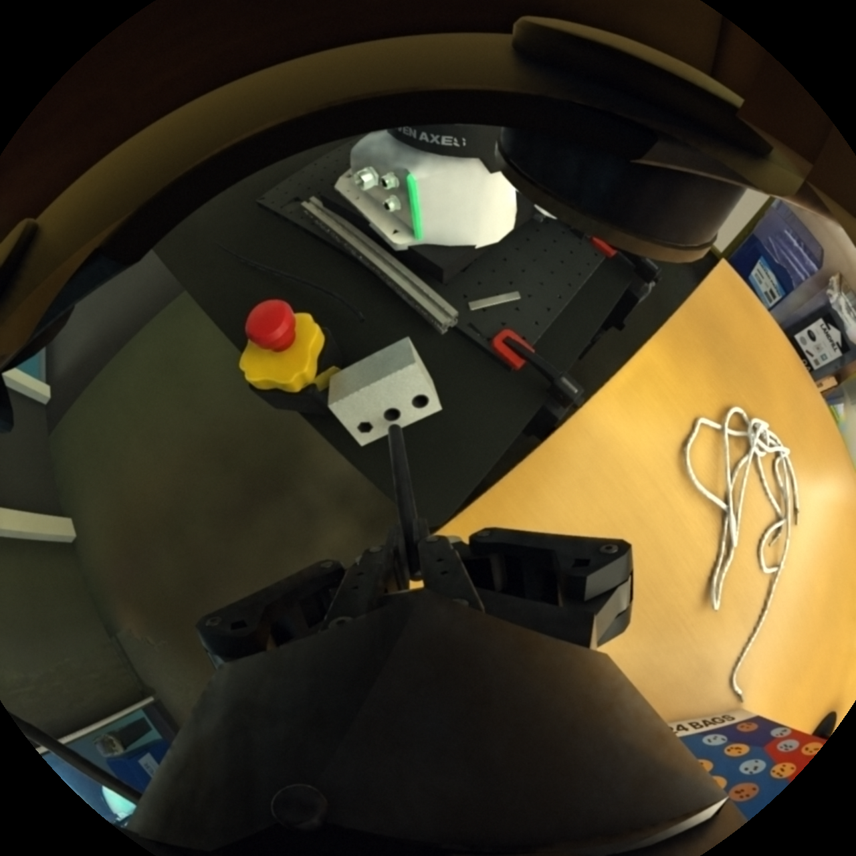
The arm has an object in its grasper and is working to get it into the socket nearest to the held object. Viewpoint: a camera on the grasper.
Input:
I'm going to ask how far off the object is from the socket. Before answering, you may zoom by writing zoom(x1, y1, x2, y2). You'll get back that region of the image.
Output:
zoom(350, 370, 450, 470)
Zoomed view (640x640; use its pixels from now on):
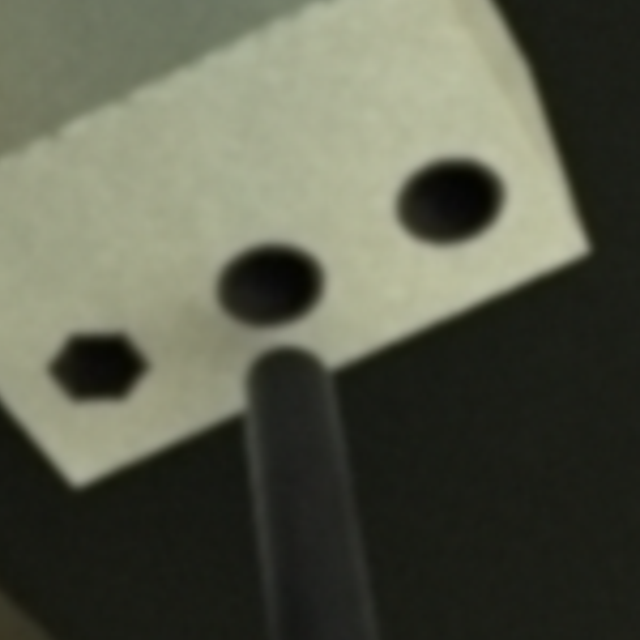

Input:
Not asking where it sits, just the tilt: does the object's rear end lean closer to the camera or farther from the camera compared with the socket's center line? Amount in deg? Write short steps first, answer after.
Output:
If it were straight, the object would be seen about 42° from end-on
It's seen about 35° from end-on
Its rear end leans 42 - 35 = 7° closer to the camera, so its leading end points farther from the camera
Answer: 7° closer

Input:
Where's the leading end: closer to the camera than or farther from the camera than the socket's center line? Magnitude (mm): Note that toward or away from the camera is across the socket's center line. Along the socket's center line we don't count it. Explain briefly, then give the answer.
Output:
Leading end at (285, 371), socket at (270, 286)
Gap along the axis ≈ 10.7 mm
Pushed straight in, it lands at (275, 310)
Its miss has a component of 25.0 px farther from the camera
Scale that way ≈ 6.6 px/mm
Offset = 25.0 / 6.6 = 3.8 mm
Answer: 3.8 mm farther

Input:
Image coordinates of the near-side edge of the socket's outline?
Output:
(265, 250)

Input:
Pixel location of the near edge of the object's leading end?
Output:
(280, 338)

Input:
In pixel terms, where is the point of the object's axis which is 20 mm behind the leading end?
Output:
(300, 478)

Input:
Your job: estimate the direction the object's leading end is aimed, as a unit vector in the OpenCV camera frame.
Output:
[-0.16, -0.57, 0.81]

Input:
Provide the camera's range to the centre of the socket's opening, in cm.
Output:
25.8 cm
